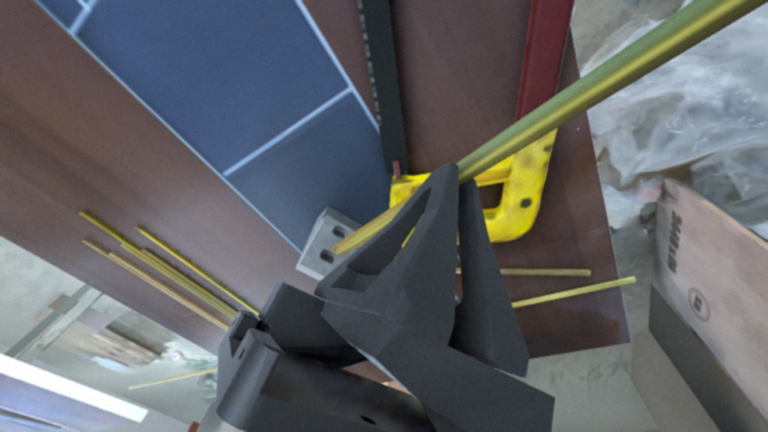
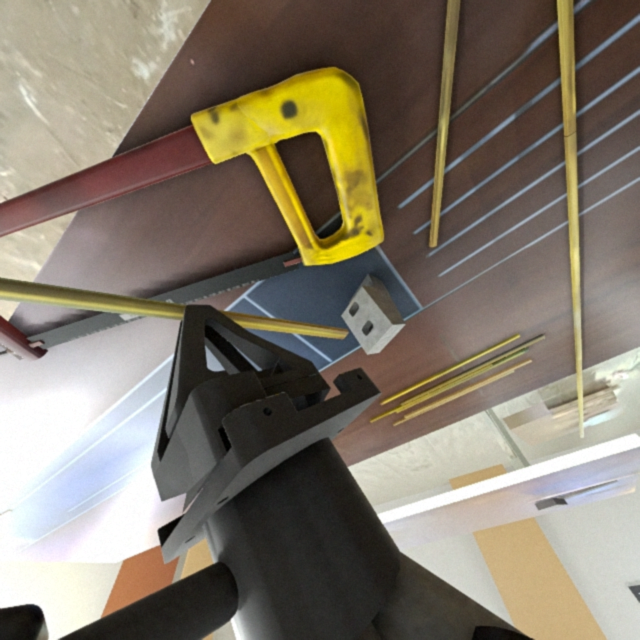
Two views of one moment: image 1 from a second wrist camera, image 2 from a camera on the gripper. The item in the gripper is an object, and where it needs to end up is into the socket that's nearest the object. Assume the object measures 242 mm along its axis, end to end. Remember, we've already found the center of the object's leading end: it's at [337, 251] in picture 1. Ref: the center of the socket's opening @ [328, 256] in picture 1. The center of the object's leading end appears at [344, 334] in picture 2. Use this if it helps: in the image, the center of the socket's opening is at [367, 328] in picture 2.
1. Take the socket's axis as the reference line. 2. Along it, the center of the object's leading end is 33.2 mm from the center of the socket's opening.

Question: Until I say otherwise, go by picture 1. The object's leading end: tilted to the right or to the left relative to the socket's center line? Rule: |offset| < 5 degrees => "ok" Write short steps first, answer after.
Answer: Leading end at [337, 251]
50 mm back along its center line: [370, 230]
If it were straight, that would be at [361, 233]
The difference has a component of 9.6 px to the right
At about 1.42 px/mm, that's 9.6 / 1.42 = 6.8 mm
Its tail end leans asin(6.8 / 50) = 8° that way, so its leading end points to the left
Answer: Left

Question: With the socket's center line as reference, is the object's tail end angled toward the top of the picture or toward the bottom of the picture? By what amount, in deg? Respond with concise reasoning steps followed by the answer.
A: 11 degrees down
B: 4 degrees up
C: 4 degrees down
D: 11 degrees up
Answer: Leading end at [337, 251]
50 mm back along its center line: [370, 230]
If it were straight, that would be at [361, 233]
The difference has a component of 4.8 px toward the top of the picture
At about 1.44 px/mm, that's 4.8 / 1.44 = 3.3 mm
Its tail end leans asin(3.3 / 50) = 4° that way, so its leading end points toward the bottom of the picture
Answer: B

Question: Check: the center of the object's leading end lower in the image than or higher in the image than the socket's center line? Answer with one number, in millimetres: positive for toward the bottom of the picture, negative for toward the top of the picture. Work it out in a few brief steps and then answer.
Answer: Leading end at [337, 251], socket at [328, 256]
Gap along the axis ≈ 33.2 mm
Pushed straight in, it lands at [325, 260]
Its miss has a component of 4.6 px toward the bottom of the picture
Scale that way ≈ 1.1 px/mm
Offset = 4.6 / 1.1 = 4.2 mm
Answer: 4.2
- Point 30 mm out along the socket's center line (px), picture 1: [339, 248]
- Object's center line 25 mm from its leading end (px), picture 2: [323, 331]
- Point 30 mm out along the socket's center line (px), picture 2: [345, 329]
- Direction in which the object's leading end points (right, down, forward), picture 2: [0.79, 0.13, 0.61]
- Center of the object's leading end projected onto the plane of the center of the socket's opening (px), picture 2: [369, 332]

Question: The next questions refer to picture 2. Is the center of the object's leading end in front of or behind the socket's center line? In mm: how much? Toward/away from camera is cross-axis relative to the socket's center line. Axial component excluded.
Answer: 2.3 mm in front

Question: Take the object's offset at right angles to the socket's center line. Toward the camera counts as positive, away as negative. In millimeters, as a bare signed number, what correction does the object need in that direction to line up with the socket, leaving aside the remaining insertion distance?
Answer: -2.3
